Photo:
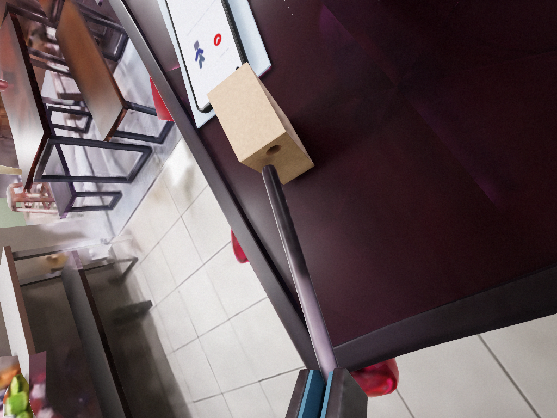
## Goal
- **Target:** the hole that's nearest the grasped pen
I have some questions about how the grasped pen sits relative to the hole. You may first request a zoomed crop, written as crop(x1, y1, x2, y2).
crop(230, 130, 330, 230)
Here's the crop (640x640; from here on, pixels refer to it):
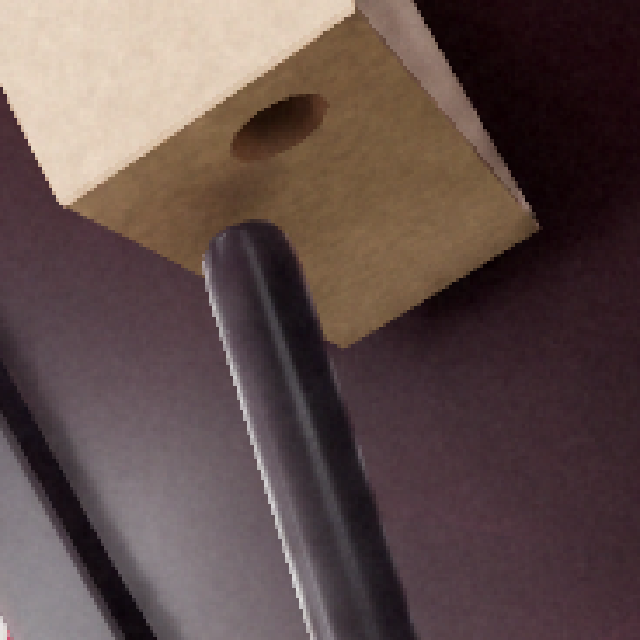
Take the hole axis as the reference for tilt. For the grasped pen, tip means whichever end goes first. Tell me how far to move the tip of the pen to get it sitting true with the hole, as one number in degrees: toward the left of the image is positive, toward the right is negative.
9.4°
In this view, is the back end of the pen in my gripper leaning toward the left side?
Yes
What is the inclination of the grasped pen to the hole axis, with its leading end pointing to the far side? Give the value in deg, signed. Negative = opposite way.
3.9
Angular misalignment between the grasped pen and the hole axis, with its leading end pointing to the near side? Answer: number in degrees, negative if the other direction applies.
-3.9
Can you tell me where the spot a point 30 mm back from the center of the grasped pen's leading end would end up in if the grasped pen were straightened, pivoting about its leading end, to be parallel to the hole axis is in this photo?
(389, 522)
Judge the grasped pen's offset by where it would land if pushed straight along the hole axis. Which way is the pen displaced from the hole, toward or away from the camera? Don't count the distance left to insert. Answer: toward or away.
away
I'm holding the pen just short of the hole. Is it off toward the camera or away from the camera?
It's off away from the camera.
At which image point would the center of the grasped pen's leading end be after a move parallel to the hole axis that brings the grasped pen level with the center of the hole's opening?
(218, 190)
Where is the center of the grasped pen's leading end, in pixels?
(242, 238)
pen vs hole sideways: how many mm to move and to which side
8 mm, right
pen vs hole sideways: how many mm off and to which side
8 mm, left
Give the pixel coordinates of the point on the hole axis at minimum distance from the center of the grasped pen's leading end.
(305, 178)
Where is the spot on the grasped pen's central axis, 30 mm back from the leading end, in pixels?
(335, 540)
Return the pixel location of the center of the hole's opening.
(279, 128)
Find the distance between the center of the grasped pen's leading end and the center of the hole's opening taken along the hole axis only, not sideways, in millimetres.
5 mm
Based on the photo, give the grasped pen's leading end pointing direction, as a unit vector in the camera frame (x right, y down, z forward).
[-0.28, -0.92, 0.27]
